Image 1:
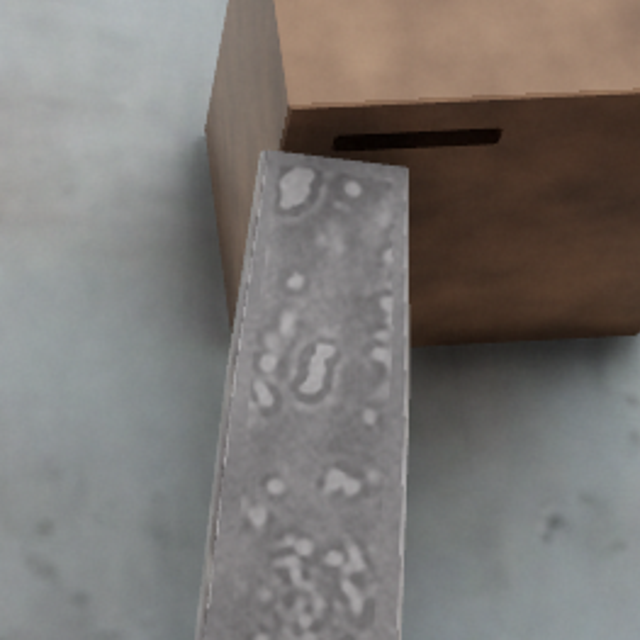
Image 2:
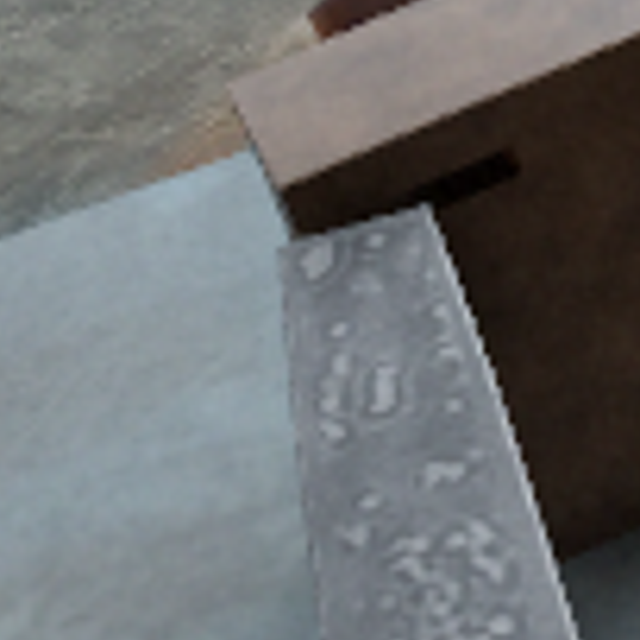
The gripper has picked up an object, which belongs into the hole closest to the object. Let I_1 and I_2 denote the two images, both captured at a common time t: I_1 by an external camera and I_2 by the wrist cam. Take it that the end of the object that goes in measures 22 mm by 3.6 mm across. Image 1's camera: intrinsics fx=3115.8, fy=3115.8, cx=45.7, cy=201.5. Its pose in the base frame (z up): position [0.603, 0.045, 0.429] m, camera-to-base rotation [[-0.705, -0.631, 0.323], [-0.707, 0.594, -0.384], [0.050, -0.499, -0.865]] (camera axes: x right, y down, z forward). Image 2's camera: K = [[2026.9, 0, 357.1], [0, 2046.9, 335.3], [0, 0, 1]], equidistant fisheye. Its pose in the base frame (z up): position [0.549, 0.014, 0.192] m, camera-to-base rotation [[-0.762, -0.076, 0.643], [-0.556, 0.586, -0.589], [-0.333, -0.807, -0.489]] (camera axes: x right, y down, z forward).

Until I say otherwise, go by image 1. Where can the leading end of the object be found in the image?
(334, 161)

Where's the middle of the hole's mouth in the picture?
(417, 139)

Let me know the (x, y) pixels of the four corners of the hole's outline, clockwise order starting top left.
(334, 135), (504, 127), (498, 144), (330, 152)

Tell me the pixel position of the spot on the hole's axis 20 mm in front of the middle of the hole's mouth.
(439, 272)

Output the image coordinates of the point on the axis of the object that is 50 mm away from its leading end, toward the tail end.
(307, 539)

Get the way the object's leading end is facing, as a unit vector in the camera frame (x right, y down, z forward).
[0.09, -0.96, 0.25]

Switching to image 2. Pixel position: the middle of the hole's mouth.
(437, 194)

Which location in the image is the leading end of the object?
(355, 233)

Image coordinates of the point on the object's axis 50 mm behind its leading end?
(427, 543)

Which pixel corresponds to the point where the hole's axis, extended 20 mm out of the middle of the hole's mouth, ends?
(481, 259)

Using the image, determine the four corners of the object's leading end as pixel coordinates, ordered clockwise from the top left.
(275, 246), (429, 203), (433, 221), (282, 263)

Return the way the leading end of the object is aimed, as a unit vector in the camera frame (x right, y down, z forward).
[-0.16, -0.69, 0.70]

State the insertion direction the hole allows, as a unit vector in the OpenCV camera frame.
[-0.22, -0.44, 0.87]

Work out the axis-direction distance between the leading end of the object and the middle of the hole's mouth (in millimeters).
3 mm

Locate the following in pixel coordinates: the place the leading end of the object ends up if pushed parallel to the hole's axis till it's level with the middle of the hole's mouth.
(349, 223)

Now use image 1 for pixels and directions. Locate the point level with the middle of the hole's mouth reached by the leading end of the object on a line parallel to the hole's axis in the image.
(331, 138)

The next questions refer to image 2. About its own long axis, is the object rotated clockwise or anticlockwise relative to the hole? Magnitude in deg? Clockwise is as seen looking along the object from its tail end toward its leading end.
clockwise, 3.6°

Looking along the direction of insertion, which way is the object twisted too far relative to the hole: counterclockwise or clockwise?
clockwise

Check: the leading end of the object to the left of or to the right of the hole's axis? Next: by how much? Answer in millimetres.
left, 11 mm

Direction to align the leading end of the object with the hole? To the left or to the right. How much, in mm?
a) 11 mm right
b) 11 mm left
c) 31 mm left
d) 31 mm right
a

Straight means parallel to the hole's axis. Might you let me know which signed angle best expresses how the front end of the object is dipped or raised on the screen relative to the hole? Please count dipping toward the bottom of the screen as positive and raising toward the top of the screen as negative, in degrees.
-17.7°

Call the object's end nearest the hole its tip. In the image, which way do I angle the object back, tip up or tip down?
Tip down

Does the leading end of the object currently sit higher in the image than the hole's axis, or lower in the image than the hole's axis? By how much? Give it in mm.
lower, 3 mm

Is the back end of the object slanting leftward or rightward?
It slants leftward.

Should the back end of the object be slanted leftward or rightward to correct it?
It should be slanted rightward.

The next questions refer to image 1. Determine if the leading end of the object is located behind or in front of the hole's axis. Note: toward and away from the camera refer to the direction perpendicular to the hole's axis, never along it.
in front

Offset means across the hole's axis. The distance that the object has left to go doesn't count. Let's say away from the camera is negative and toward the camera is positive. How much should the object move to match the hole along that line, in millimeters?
-4 mm

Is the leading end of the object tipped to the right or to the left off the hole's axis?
right
